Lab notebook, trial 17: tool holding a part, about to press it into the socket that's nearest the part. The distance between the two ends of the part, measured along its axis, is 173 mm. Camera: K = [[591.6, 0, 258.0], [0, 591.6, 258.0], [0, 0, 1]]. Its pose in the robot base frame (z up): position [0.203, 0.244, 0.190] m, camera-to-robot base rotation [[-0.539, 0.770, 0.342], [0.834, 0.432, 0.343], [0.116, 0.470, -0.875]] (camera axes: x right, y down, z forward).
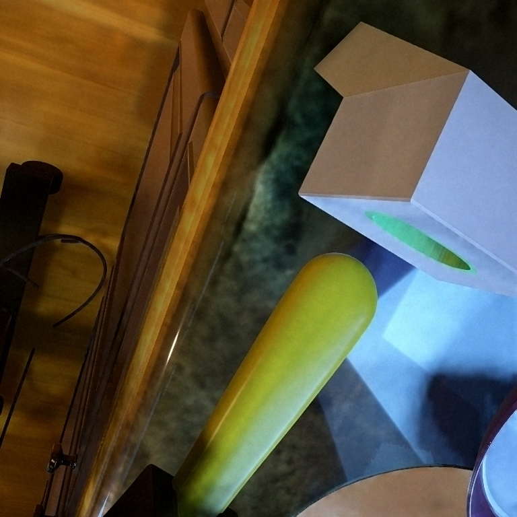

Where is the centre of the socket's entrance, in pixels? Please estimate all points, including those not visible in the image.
(422, 243)
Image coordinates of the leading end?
(360, 262)
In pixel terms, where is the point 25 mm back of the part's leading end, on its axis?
(299, 349)
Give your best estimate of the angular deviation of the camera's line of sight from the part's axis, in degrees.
79
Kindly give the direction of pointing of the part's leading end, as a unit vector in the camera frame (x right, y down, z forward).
[0.58, -0.81, 0.10]
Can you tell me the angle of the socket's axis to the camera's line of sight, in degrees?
78
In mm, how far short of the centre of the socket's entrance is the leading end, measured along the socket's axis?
10.1 mm
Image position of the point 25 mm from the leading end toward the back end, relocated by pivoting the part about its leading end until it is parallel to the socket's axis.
(315, 359)
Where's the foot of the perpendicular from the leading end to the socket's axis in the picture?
(404, 282)
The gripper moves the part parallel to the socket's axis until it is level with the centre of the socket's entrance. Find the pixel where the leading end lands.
(378, 224)
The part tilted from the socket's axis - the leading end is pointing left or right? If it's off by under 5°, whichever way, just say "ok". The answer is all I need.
Right
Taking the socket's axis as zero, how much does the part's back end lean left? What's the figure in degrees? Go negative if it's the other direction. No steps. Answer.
+10
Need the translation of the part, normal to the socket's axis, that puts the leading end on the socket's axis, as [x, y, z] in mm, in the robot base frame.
[-2.5, 9.6, 5.0]
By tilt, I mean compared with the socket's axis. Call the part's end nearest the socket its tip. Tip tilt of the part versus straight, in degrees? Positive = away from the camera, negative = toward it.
+3°
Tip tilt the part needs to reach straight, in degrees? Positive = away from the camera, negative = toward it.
-3°
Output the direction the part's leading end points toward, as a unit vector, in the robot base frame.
[-0.90, 0.17, -0.40]
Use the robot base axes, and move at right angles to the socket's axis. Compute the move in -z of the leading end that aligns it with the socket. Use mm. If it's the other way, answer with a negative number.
-5.0
